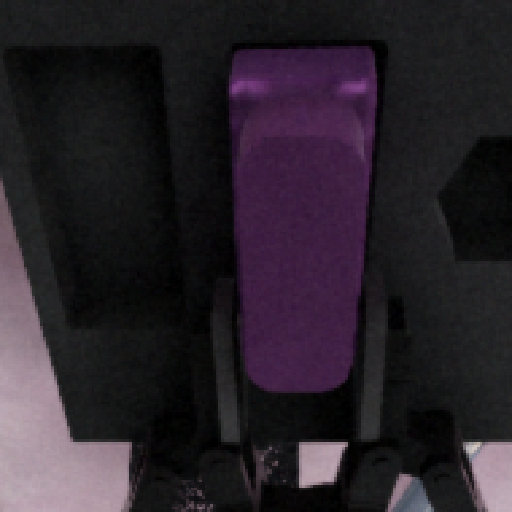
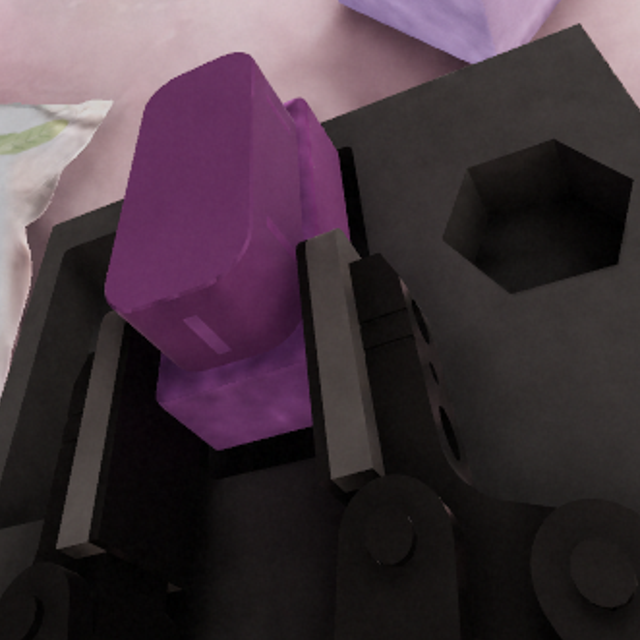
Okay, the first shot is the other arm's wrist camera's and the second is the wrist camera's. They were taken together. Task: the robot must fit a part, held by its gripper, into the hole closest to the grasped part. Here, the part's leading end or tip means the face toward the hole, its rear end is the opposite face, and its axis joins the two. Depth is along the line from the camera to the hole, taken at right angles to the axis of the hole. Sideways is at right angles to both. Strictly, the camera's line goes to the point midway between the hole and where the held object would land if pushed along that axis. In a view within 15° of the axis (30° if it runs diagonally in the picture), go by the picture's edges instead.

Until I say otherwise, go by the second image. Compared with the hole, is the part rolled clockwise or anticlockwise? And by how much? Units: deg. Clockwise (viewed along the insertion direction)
1° anticlockwise

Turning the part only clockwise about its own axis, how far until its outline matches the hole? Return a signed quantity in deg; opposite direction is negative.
1

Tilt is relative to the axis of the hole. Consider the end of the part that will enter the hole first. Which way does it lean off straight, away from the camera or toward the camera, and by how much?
Toward the camera, 2°

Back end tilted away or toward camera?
away

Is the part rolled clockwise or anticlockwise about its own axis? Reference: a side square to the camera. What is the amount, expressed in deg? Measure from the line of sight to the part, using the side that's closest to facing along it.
29° clockwise

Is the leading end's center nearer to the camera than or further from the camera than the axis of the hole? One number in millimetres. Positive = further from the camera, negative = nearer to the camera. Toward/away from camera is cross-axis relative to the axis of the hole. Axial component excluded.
1.6

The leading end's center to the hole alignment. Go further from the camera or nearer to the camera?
nearer
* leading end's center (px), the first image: (300, 201)
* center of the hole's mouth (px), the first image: (303, 204)
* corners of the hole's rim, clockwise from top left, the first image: (226, 43), (389, 40), (361, 327), (238, 327)
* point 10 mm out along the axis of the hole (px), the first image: (303, 225)
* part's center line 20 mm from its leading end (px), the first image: (300, 243)
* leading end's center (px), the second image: (284, 277)
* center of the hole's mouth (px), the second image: (290, 286)
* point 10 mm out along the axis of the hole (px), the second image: (268, 259)
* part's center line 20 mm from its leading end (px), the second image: (235, 217)
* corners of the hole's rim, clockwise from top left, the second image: (222, 191), (351, 144), (399, 438), (207, 481)
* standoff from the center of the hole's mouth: 1.5 mm
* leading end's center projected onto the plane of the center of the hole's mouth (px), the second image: (287, 281)
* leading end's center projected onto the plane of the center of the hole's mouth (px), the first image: (300, 198)

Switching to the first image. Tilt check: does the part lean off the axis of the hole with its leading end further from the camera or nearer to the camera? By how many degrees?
2° further

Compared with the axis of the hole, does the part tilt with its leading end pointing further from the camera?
yes
